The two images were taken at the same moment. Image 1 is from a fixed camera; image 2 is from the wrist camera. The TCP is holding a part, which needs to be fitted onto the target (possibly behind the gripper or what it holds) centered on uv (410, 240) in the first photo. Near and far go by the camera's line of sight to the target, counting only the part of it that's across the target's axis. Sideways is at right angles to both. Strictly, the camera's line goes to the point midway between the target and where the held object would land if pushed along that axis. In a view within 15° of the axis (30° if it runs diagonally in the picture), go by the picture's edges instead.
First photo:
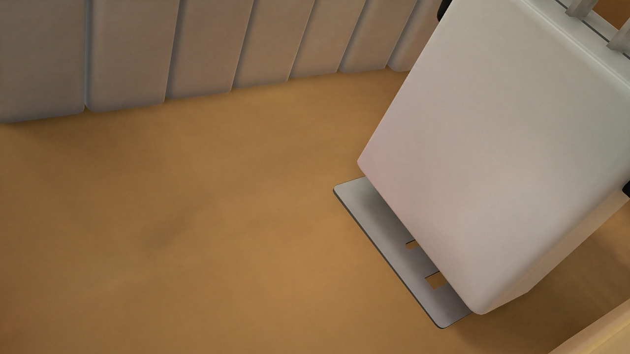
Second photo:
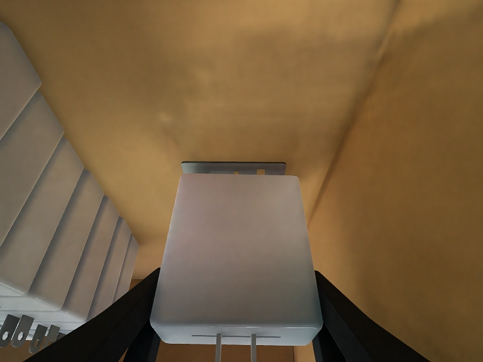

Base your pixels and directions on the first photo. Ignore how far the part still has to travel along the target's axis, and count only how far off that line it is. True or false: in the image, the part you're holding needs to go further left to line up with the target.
True
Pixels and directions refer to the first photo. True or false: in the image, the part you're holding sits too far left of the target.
False
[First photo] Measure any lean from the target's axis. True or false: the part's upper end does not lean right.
false
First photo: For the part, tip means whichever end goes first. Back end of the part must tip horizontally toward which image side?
Left
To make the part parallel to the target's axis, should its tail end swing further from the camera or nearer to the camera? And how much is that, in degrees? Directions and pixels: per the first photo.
4.7 degrees nearer
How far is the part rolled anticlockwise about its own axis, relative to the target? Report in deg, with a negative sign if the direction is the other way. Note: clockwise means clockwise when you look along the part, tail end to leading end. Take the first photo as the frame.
-1.4
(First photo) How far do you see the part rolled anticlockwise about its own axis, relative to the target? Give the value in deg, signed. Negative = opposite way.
-1.4
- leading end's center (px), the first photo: (440, 222)
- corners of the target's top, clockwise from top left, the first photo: (330, 186), (386, 168), (496, 298), (440, 331)
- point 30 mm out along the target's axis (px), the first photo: (460, 170)
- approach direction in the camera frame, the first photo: [-0.30, 0.66, 0.69]
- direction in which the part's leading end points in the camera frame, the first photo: [-0.37, 0.68, 0.64]
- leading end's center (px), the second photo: (239, 192)
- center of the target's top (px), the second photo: (233, 177)
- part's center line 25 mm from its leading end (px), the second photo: (238, 238)
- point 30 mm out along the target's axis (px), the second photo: (232, 230)
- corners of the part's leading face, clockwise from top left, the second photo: (179, 172), (299, 175), (291, 209), (186, 207)
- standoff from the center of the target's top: 11 mm
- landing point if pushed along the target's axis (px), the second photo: (239, 174)
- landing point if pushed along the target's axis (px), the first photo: (423, 245)
